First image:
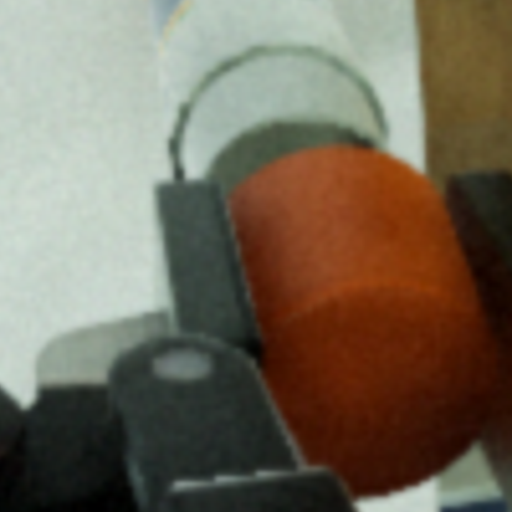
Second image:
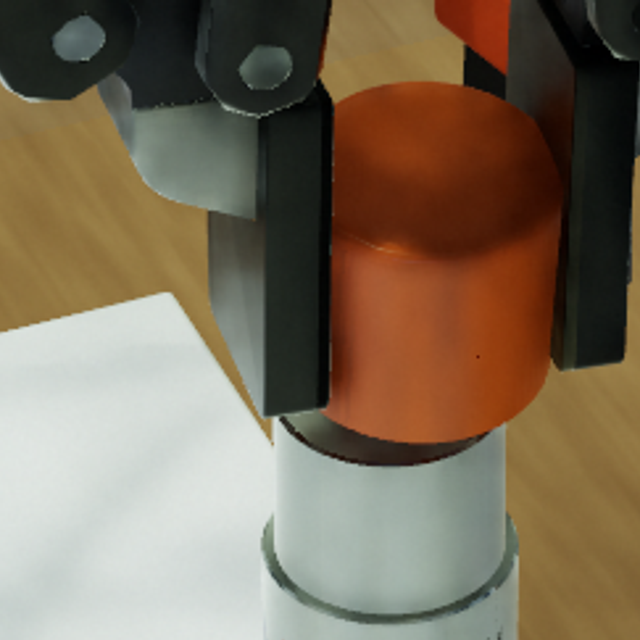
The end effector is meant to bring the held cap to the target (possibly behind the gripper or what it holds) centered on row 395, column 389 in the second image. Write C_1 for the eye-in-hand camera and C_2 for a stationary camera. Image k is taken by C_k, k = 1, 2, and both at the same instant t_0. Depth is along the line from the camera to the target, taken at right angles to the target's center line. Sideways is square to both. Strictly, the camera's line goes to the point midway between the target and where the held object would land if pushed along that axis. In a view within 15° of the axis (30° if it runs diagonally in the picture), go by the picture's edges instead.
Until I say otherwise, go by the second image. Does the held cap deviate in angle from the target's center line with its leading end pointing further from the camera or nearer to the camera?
further

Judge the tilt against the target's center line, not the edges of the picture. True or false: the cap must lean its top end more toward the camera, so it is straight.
False
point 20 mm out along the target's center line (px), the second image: (389, 237)
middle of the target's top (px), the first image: (300, 214)
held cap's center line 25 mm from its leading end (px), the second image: (428, 167)
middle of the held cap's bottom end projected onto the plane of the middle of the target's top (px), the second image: (415, 402)
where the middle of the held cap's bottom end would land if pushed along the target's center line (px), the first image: (319, 228)

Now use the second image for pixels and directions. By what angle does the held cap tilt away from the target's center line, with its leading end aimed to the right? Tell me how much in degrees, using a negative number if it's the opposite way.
-3

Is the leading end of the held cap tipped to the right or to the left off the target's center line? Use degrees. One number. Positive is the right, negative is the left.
-3
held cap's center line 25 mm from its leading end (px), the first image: (366, 401)
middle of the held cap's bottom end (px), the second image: (415, 350)

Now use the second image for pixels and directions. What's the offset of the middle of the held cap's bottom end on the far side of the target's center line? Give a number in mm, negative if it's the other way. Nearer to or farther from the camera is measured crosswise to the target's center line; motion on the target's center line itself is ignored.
-1.1

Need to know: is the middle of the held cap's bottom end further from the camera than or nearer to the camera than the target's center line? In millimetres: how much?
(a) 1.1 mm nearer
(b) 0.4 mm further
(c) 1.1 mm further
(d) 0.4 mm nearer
a
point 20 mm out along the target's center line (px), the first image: (326, 297)
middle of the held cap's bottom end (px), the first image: (328, 254)
